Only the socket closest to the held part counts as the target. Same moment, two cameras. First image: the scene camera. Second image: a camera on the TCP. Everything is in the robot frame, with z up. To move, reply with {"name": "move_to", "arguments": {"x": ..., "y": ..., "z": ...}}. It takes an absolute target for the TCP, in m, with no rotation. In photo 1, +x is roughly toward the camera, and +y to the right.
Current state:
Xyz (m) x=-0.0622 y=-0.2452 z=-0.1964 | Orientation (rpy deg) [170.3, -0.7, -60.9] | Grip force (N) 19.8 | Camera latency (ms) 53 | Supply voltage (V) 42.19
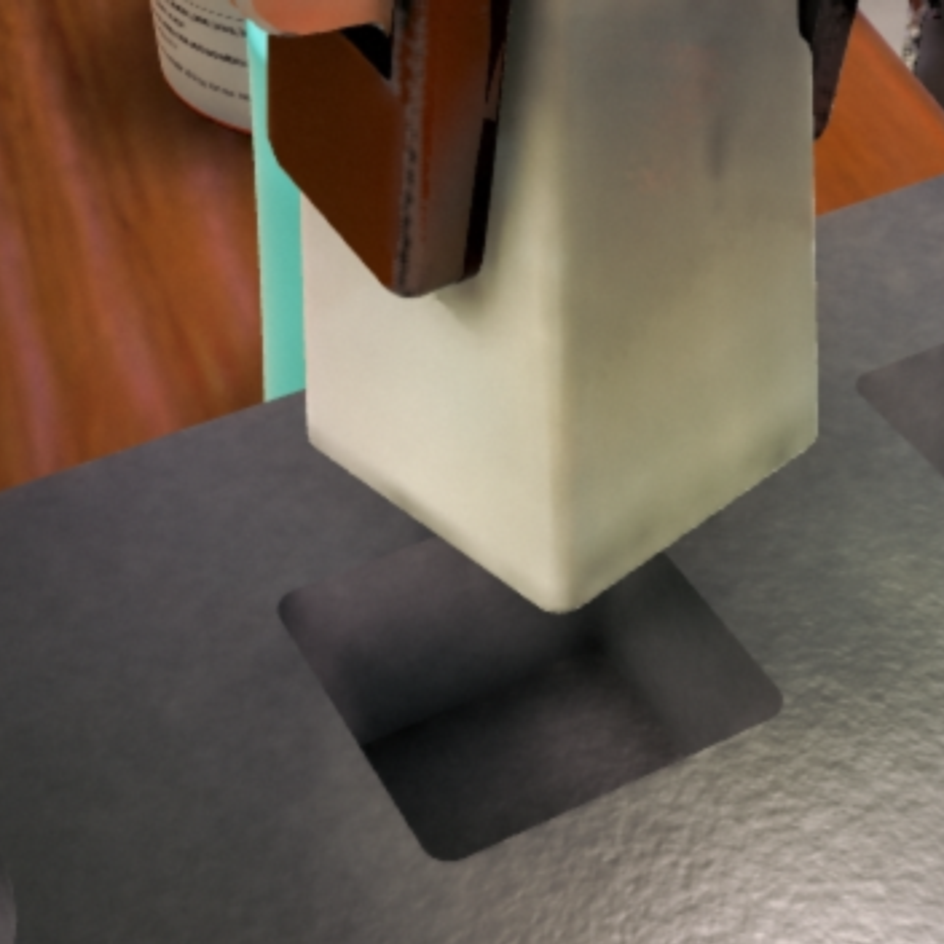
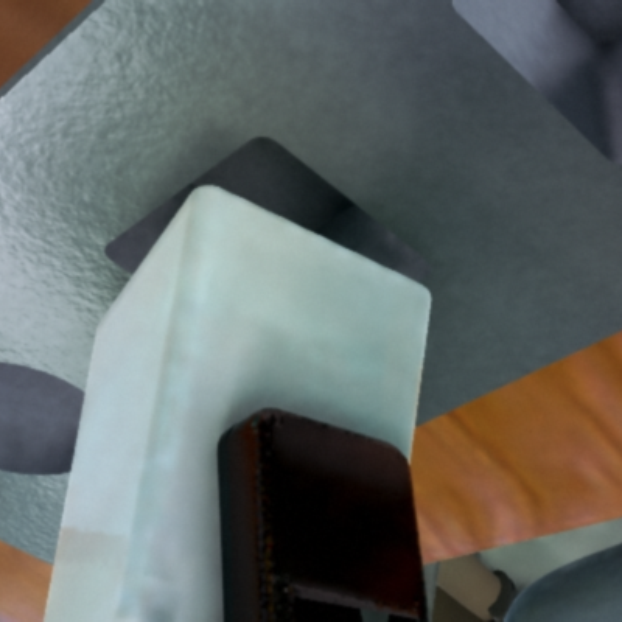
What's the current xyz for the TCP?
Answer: x=-0.0622 y=-0.2452 z=-0.1964
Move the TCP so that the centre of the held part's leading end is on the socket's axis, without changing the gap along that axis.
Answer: {"name": "move_to", "arguments": {"x": -0.0529, "y": -0.2501, "z": -0.1964}}
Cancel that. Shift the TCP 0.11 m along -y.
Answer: {"name": "move_to", "arguments": {"x": -0.0622, "y": -0.3552, "z": -0.1964}}
